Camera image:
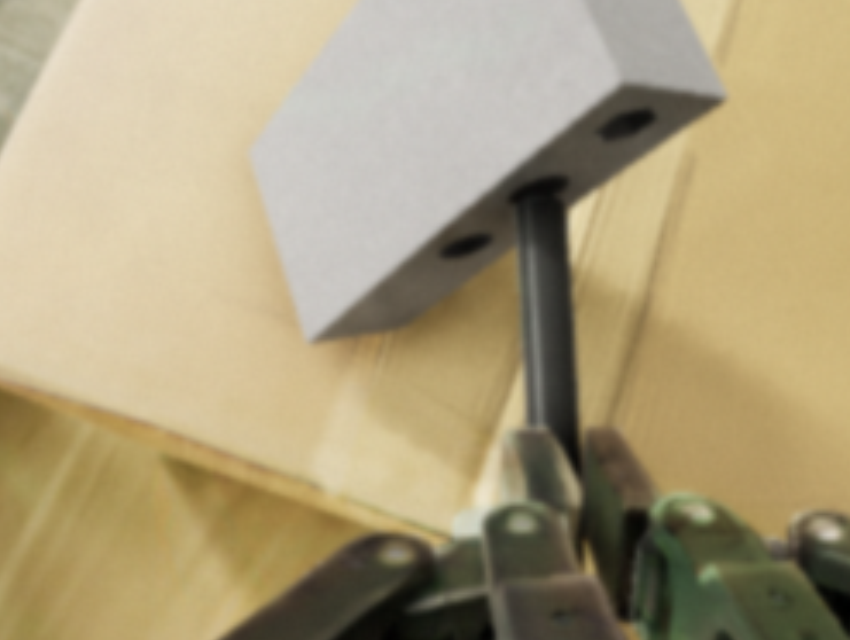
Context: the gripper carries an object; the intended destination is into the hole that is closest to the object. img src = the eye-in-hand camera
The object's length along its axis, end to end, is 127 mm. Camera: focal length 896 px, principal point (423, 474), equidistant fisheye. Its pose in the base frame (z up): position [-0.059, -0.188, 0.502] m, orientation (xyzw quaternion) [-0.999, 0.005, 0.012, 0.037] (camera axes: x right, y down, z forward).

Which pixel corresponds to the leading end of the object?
(540, 199)
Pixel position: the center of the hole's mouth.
(538, 191)
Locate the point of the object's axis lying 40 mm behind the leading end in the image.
(552, 396)
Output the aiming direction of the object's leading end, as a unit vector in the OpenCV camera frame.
[-0.04, -1.00, 0.00]
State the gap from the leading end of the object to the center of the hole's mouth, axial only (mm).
1 mm
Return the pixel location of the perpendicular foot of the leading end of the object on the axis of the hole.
(540, 196)
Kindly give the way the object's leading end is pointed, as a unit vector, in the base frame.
[-0.03, 1.00, 0.08]
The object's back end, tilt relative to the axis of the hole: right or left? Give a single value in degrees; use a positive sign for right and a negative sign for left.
-16
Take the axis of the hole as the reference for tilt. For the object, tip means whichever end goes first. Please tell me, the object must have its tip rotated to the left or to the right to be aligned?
To the left.
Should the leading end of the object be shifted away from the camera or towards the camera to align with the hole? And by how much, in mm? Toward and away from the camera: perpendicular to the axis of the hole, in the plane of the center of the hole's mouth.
Towards, 2 mm
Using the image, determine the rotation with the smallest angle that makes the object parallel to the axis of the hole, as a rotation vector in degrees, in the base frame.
[-4, -1, 16]
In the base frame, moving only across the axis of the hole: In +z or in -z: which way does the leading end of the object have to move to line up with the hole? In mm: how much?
+z, 2 mm
